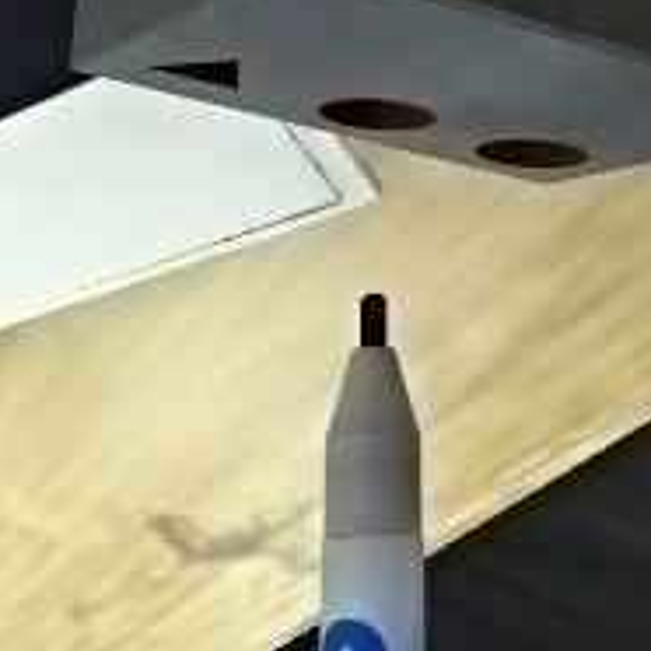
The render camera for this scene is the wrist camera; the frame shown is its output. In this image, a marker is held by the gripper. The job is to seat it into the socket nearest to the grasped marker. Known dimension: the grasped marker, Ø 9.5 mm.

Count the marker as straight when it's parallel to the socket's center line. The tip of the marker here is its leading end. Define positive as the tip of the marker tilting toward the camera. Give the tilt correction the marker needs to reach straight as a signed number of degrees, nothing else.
4
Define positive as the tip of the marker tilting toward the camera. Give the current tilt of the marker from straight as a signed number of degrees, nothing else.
-4
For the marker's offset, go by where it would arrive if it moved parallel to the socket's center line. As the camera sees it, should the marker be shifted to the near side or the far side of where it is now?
the far side
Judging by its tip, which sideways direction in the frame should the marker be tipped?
Right
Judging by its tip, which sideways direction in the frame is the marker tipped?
Left
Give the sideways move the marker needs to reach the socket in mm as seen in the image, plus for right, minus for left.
-1.9 mm
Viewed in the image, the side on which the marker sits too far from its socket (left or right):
Right
